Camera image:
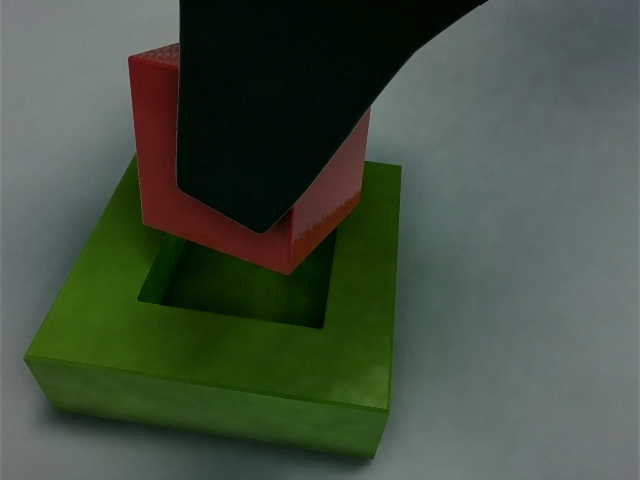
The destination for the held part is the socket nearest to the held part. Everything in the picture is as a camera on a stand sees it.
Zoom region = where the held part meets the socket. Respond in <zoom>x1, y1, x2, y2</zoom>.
<zoom>60, 80, 410, 430</zoom>
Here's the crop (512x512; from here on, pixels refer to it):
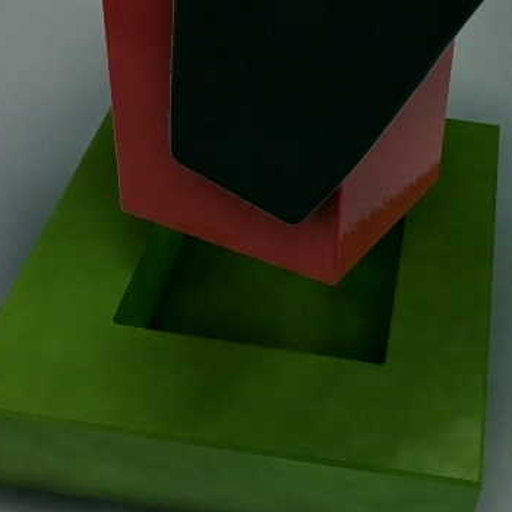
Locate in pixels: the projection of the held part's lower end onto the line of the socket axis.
[274, 205]
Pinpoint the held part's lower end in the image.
[289, 195]
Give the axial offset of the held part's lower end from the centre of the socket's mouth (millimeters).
9.7
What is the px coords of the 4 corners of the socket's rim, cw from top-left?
[188, 143], [412, 174], [384, 364], [111, 324]
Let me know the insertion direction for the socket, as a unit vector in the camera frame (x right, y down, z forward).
[-0.07, 0.67, 0.74]
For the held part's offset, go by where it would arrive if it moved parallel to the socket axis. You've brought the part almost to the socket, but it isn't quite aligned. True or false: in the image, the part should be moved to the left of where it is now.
True
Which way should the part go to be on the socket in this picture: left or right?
left
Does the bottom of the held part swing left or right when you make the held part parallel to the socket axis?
Right
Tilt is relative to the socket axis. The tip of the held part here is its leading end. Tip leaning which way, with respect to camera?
Toward the camera.
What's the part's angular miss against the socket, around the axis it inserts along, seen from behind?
20 degrees clockwise
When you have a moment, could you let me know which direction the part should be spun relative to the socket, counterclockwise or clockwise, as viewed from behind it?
Counterclockwise
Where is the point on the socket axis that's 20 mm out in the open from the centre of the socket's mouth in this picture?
[273, 161]
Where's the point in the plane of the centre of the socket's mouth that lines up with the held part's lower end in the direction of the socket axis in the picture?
[289, 233]
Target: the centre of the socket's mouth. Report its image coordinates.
[275, 242]
